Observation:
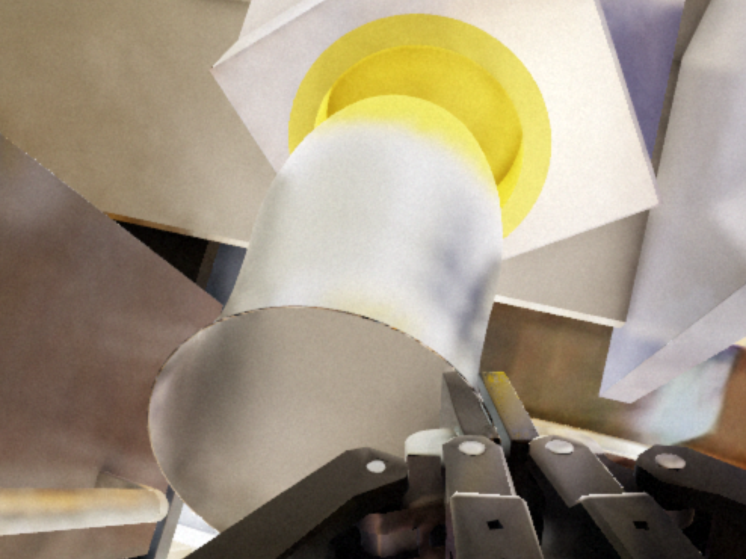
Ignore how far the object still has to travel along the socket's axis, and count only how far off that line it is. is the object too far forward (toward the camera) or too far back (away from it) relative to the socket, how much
too far back, 15 mm

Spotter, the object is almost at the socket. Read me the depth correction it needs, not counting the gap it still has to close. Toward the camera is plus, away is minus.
+15 mm

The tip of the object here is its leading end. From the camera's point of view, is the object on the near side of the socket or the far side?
The far side.

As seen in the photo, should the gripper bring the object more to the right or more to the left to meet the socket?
It should bring it more to the right.

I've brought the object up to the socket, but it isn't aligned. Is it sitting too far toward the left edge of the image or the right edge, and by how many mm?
The left edge, 4 mm

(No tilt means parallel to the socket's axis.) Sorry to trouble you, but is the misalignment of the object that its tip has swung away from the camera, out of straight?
Yes

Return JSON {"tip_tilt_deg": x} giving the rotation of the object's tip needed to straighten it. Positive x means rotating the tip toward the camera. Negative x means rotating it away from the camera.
{"tip_tilt_deg": 6}
